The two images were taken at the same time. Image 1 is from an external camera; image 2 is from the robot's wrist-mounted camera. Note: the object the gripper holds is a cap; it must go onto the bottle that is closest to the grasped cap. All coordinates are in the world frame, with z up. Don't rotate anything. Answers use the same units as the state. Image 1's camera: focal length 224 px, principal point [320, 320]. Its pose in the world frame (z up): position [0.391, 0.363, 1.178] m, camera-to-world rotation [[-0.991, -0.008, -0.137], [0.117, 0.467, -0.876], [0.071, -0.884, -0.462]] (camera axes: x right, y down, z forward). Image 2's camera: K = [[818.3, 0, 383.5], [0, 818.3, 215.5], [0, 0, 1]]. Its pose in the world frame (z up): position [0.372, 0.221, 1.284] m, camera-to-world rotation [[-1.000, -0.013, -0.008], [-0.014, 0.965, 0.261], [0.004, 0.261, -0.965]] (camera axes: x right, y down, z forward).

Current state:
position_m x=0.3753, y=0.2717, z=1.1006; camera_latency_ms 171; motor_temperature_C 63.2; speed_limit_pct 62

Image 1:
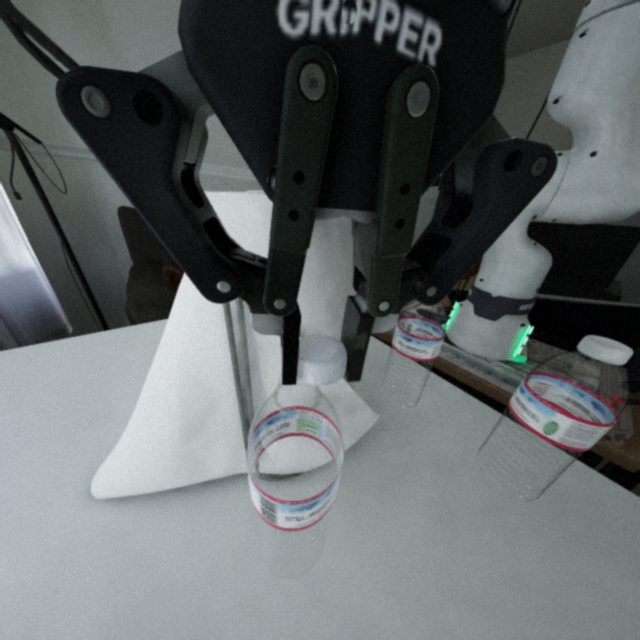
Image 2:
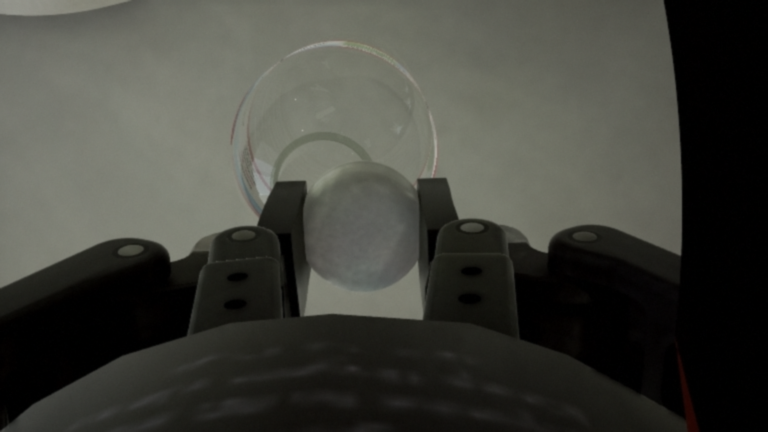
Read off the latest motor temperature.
63.2 C
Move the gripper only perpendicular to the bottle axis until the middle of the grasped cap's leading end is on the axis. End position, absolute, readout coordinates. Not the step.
x=0.3856, y=0.2690, z=1.1006
